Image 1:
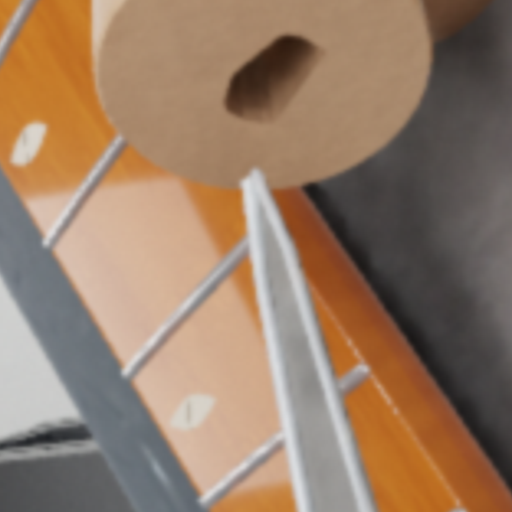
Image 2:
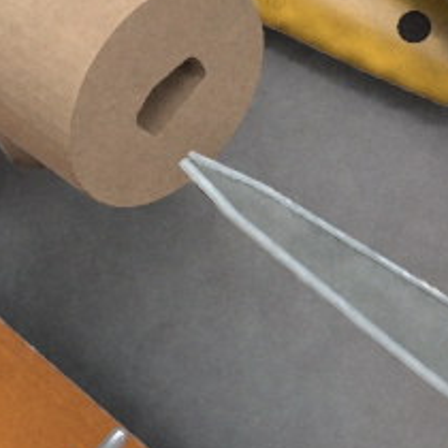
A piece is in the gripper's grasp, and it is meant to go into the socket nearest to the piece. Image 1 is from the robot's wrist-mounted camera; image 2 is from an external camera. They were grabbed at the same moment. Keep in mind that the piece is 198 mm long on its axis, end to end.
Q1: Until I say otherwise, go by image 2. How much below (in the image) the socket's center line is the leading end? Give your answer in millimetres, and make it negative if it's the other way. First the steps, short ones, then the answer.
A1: Leading end at (185, 159), socket at (168, 94)
Gap along the axis ≈ 8.7 mm
Pushed straight in, it lands at (142, 129)
Its miss has a component of 43.6 px down in the image
Scale that way ≈ 7.64 px/mm
Offset = 43.6 / 7.64 = 5.7 mm
Answer: 5.7

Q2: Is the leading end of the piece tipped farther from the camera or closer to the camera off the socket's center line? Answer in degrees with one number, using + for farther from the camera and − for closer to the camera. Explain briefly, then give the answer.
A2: If it were straight, the piece would be seen about 53° from end-on
It's seen about 58° from end-on
Its rear end leans 58 - 53 = 5° farther from the camera, so its leading end points closer to the camera
Answer: -5

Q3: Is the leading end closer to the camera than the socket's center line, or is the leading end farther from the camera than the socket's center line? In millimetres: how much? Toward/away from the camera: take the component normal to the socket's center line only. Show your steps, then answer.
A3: Image 2: leading end at (185, 159), socket at (168, 94)
Image 1: leading end at (251, 176), socket at (268, 78)
Let g be the gap along the axis, d the offset away from image 2's camera, and s the offset downward in image 2
s ≈ 5.7 mm
In image 2 it looks 6.4 mm out along the axis: 0.79 g + 0.62 d - 0.01 s = 6.4
In image 1 it looks -3.2 mm across the axis (right is positive): 0.87 d - 0.48 s = -3.2
Solving: g = 8.6 mm, d = -0.5 mm
Answer: closer, 0.5 mm

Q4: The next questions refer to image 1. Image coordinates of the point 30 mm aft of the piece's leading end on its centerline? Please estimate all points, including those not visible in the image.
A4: (313, 439)

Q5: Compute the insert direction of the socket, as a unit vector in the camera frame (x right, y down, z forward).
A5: [-0.18, -0.80, 0.57]

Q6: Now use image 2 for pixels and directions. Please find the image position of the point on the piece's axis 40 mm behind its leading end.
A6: (421, 326)

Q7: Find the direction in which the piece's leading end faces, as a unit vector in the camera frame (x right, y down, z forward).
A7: [-0.61, -0.52, 0.59]

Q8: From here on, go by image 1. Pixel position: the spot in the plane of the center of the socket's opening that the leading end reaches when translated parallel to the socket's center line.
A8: (243, 116)

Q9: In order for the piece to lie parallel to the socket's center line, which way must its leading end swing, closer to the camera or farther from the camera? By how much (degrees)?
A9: farther, 3°

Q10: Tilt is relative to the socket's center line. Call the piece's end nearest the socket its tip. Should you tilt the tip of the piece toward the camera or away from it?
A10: away
